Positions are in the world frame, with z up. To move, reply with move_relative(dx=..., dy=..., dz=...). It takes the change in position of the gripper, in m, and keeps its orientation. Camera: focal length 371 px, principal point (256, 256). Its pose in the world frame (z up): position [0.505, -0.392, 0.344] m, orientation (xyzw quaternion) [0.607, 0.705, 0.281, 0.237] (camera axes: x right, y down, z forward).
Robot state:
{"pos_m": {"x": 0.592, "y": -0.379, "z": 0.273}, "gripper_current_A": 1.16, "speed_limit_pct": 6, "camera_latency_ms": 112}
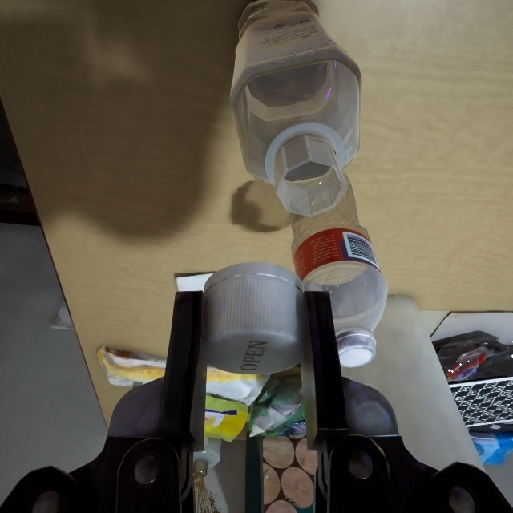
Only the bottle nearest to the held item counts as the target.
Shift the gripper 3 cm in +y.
move_relative(dx=0.000, dy=0.030, dz=0.000)
